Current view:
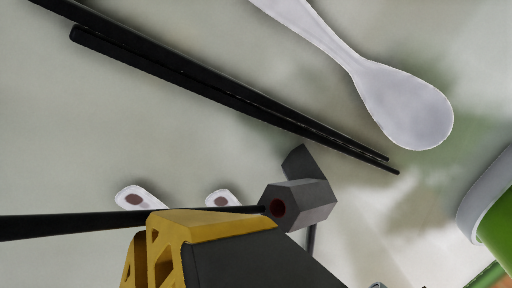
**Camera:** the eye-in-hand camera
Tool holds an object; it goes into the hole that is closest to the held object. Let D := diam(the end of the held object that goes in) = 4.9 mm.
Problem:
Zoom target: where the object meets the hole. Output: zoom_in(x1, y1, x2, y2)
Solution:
zoom_in(190, 160, 290, 260)
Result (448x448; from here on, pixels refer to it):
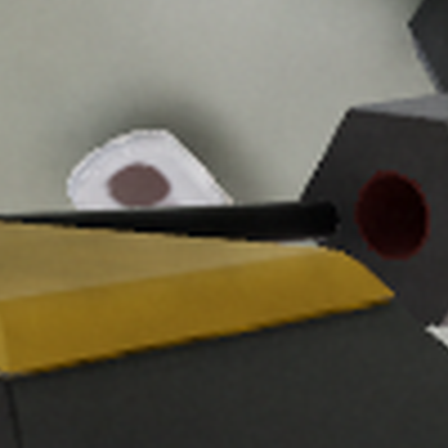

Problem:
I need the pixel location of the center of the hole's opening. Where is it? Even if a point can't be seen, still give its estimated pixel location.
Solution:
(392, 216)

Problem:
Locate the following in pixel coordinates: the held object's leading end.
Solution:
(329, 218)

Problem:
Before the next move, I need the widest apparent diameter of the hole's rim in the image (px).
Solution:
83

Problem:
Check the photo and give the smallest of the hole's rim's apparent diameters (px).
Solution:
67

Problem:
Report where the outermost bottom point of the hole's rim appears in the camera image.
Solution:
(402, 256)

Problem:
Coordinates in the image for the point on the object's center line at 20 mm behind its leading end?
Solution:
(212, 227)

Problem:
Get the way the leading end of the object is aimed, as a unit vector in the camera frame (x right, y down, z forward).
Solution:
[0.62, 0.10, 0.78]

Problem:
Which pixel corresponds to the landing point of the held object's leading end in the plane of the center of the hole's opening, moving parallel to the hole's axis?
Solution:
(332, 218)

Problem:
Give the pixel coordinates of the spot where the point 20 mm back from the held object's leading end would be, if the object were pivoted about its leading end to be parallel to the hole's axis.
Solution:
(216, 245)

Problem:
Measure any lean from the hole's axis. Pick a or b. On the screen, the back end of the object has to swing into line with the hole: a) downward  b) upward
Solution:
a

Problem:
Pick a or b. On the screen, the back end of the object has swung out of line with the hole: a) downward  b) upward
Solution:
b

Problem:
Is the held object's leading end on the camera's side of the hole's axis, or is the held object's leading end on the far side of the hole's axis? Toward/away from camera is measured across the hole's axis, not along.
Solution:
Far side

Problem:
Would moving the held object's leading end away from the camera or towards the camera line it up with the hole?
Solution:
Towards
